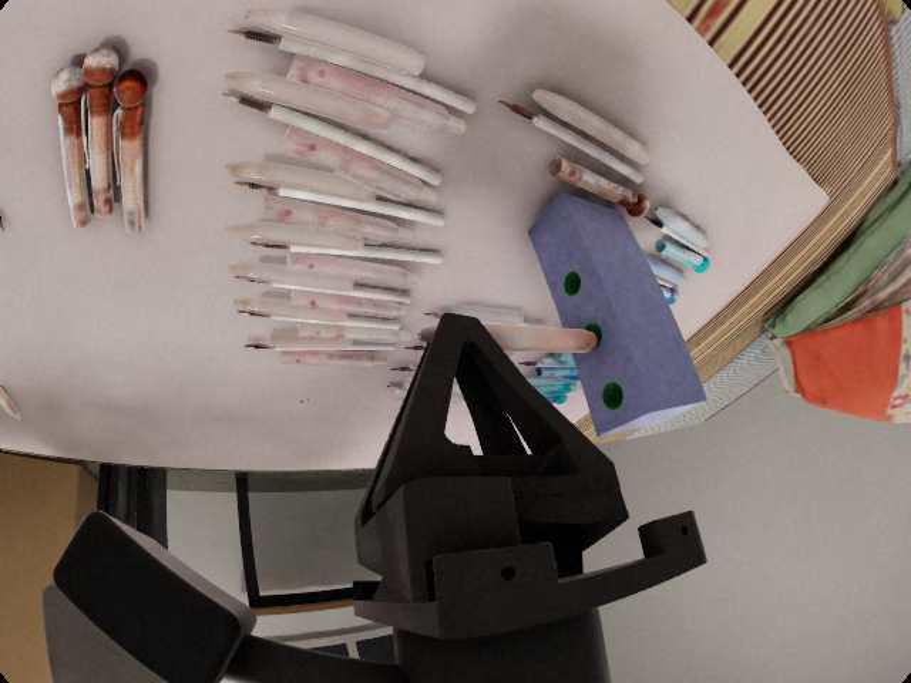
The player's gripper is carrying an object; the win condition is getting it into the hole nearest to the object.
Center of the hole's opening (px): [592, 336]
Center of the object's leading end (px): [590, 341]
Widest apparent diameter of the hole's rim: 26 px
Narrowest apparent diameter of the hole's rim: 18 px
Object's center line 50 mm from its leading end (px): [503, 337]
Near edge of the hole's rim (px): [601, 336]
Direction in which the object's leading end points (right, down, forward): [0.90, 0.03, 0.43]
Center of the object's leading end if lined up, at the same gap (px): [588, 336]
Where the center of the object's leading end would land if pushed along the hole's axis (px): [594, 341]
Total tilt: 1°
